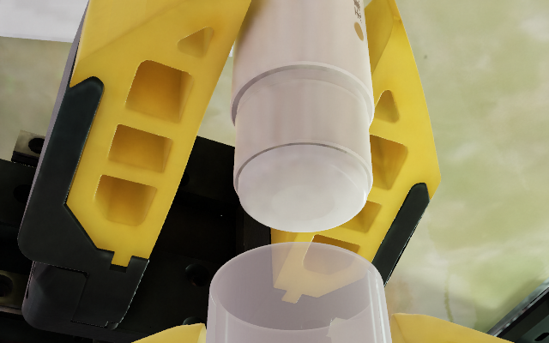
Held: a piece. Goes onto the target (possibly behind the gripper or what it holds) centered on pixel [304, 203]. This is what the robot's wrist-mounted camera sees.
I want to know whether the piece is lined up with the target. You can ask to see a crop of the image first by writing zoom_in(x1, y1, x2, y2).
zoom_in(170, 33, 480, 343)
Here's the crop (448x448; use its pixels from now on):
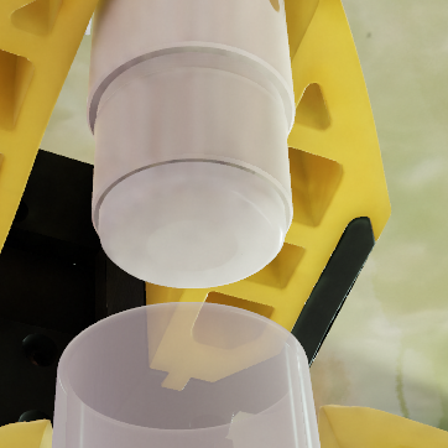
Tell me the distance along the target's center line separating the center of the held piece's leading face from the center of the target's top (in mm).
14.1 mm
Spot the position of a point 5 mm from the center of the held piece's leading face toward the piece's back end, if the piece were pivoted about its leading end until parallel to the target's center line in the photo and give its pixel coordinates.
(183, 418)
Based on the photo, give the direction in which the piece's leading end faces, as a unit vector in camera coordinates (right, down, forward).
[-0.01, -0.75, 0.66]
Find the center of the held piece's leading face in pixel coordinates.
(182, 372)
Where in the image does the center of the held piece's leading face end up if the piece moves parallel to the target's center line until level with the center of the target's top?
(179, 257)
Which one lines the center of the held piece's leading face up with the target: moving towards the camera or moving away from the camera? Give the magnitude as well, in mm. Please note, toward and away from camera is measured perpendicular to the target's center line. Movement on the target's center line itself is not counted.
towards, 1.9 mm
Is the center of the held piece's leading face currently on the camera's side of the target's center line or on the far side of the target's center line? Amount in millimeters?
far side, 1.9 mm
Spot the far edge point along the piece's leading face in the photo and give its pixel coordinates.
(185, 432)
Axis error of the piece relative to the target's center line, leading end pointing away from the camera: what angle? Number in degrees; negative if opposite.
5
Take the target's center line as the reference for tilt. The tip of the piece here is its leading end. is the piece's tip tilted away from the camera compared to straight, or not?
yes
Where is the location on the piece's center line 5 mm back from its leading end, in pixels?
(184, 416)
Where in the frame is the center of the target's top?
(194, 247)
